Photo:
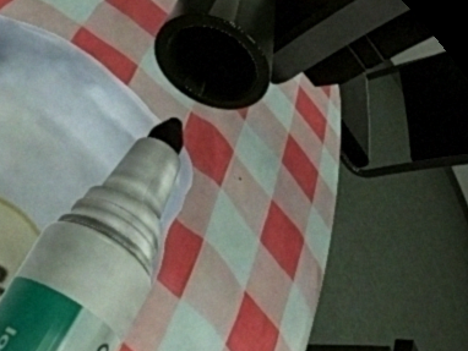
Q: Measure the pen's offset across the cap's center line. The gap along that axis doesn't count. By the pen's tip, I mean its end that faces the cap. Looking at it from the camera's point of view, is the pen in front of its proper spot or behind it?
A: behind

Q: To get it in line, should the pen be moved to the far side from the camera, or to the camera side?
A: To the camera side, 9.7 mm.

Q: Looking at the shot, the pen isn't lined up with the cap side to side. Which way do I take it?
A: Right

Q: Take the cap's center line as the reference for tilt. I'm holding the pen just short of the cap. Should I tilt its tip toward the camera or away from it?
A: Away from the camera.

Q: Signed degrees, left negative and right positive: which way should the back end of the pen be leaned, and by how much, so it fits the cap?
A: +5°

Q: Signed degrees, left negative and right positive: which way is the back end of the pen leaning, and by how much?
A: -5°

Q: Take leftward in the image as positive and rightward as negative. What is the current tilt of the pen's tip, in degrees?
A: -5°
